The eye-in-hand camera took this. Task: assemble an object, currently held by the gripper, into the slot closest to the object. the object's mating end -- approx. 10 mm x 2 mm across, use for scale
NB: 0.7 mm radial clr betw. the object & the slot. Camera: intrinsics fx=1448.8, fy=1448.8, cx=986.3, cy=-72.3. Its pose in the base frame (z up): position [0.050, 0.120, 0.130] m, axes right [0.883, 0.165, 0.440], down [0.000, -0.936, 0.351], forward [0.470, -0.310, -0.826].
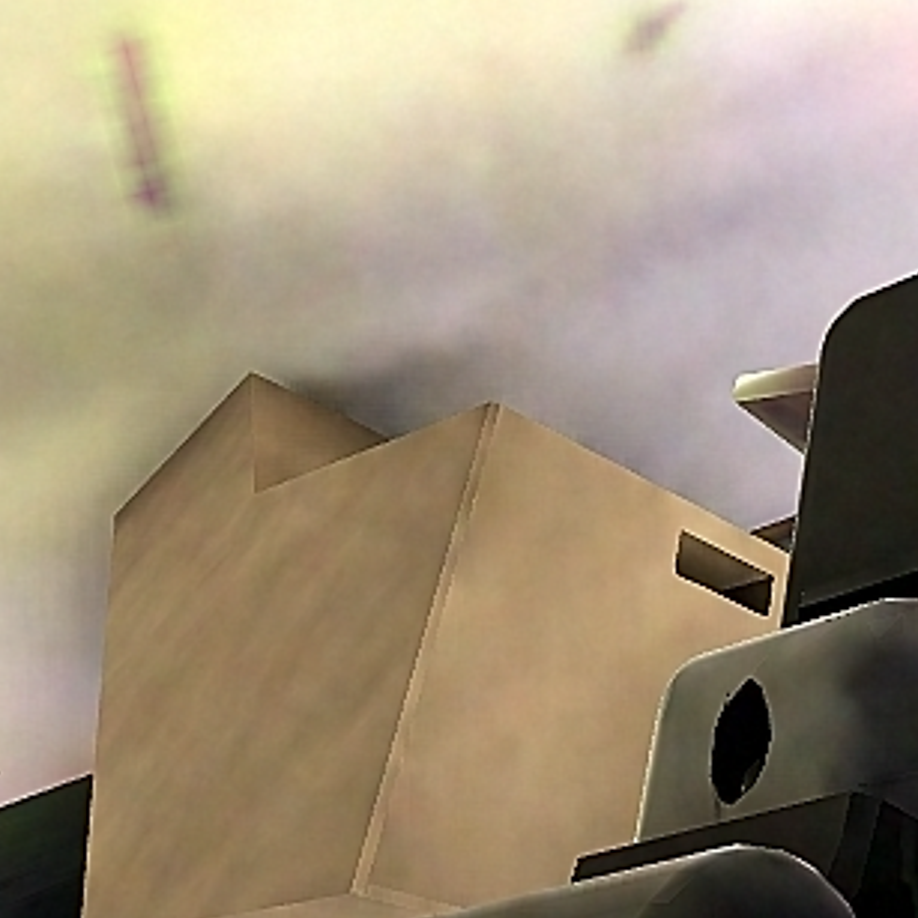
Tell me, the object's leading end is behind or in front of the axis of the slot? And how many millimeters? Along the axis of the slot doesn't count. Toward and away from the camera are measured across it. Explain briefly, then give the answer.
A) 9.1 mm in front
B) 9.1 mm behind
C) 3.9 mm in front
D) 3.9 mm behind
Leading end at (776, 421), slot at (725, 574)
Gap along the axis ≈ 16.5 mm
Pushed straight in, it lands at (622, 473)
Its miss has a component of 80.4 px toward the viewer
Scale that way ≈ 8.81 px/mm
Offset = 80.4 / 8.81 = 9.1 mm
So: A

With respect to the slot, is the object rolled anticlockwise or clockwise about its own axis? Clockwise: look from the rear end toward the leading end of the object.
Clockwise

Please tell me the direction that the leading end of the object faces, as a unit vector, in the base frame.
[-0.48, -0.55, -0.68]

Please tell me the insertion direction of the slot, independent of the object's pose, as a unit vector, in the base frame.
[-0.52, -0.64, -0.57]

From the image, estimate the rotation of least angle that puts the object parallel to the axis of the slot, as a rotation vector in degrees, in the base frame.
[-7, 4, 1]

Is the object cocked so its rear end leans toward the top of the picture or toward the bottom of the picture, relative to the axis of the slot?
Down

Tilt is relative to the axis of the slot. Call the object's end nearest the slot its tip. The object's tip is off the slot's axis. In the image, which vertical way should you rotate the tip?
Down

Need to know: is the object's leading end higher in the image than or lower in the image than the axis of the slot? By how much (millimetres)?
Higher, 9.9 mm

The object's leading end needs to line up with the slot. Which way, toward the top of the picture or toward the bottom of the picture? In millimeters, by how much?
Down, 9.9 mm

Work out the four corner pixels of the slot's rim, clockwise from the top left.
(681, 529), (773, 576), (768, 618), (673, 572)

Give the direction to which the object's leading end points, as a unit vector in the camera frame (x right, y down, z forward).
[-0.82, 0.28, 0.50]

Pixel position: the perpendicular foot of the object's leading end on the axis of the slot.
(878, 530)

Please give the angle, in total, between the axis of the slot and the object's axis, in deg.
8°
